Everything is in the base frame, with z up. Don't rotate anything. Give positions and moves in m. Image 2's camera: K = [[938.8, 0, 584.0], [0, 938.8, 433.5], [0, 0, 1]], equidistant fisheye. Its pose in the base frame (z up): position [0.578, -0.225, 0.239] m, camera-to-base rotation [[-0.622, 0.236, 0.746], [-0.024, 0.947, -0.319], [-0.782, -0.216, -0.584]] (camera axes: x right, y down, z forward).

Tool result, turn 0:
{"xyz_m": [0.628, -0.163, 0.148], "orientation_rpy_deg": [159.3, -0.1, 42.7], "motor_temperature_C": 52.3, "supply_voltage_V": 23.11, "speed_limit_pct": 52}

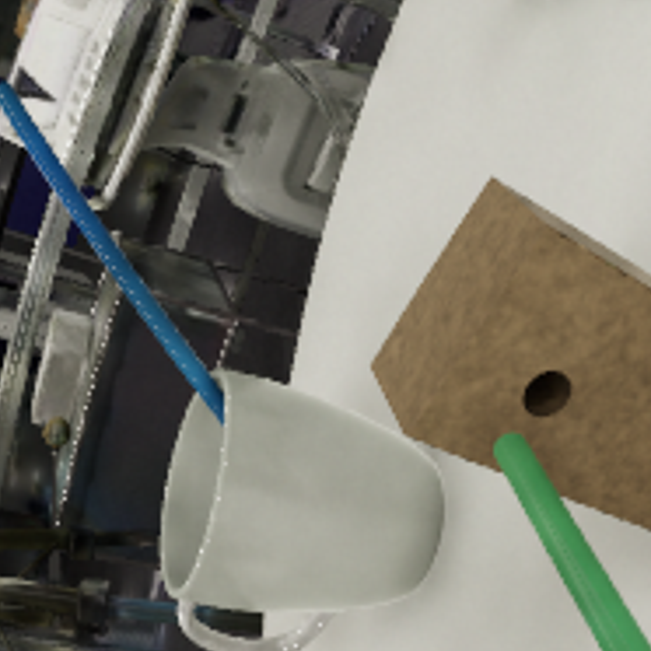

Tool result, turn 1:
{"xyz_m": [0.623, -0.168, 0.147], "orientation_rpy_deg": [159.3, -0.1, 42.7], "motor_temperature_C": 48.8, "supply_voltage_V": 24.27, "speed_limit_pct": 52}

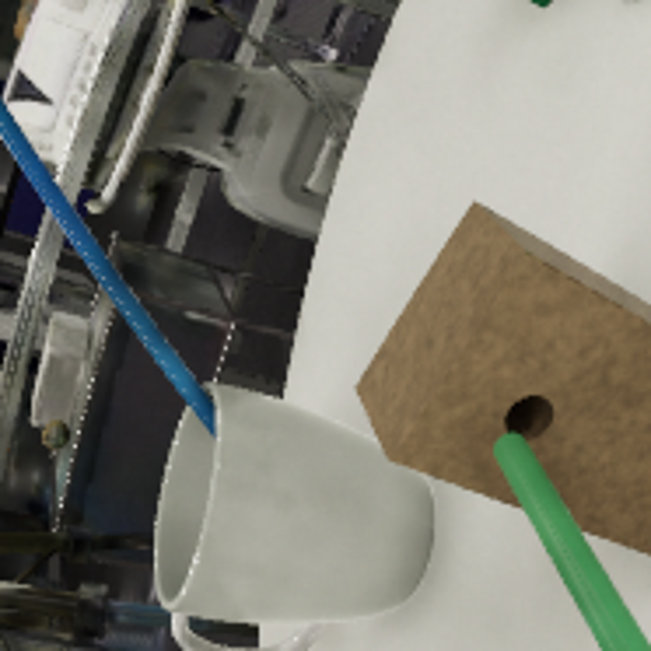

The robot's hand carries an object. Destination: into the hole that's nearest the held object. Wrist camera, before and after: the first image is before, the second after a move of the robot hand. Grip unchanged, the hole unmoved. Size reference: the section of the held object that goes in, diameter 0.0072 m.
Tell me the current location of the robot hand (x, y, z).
[0.623, -0.168, 0.147]
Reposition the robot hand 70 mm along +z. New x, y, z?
[0.623, -0.168, 0.217]
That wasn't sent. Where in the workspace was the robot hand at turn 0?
[0.628, -0.163, 0.148]
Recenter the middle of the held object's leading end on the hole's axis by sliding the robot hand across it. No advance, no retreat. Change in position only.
[-0.003, -0.003, -0.007]
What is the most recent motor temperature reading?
48.8 C
